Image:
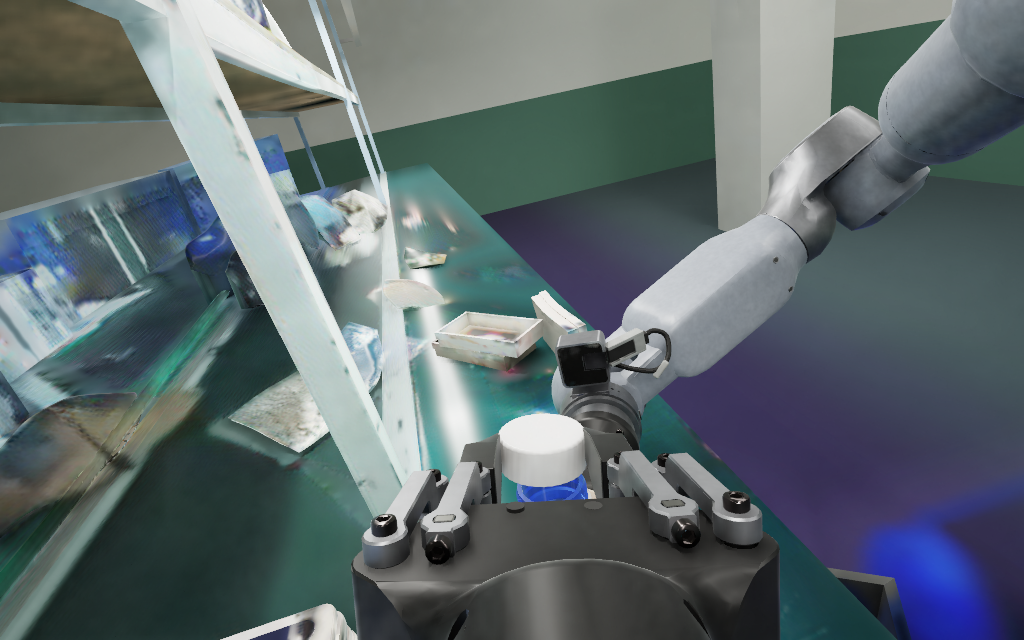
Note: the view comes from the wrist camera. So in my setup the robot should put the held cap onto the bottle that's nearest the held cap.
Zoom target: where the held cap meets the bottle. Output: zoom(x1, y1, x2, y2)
zoom(470, 410, 620, 560)
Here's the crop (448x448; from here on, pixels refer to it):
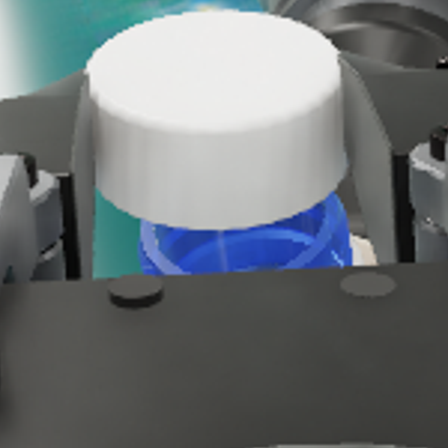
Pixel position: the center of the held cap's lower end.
(218, 159)
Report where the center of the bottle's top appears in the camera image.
(238, 215)
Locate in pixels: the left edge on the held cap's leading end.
(89, 170)
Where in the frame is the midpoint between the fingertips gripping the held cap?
(212, 78)
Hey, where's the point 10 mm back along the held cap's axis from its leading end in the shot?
(214, 96)
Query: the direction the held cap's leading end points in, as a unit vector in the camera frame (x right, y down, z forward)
[0.07, 0.97, 0.24]
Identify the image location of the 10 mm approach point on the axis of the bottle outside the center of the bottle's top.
(227, 163)
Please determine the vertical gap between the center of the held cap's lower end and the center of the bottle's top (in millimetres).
15.8 mm
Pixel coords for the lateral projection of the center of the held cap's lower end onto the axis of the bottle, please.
(220, 132)
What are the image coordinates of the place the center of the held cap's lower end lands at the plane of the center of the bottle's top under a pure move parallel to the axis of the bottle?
(236, 244)
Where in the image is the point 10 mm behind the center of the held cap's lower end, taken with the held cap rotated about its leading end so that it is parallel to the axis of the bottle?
(206, 103)
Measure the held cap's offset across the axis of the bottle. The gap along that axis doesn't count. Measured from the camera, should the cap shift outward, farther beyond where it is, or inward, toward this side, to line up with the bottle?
Outward
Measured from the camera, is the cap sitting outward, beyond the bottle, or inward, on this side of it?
Inward
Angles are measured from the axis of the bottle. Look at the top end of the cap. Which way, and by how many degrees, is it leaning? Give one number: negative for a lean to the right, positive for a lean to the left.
-7.9°
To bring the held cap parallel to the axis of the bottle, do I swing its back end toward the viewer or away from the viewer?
toward
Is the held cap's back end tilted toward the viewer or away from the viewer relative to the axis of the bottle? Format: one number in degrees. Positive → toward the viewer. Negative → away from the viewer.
-9.2
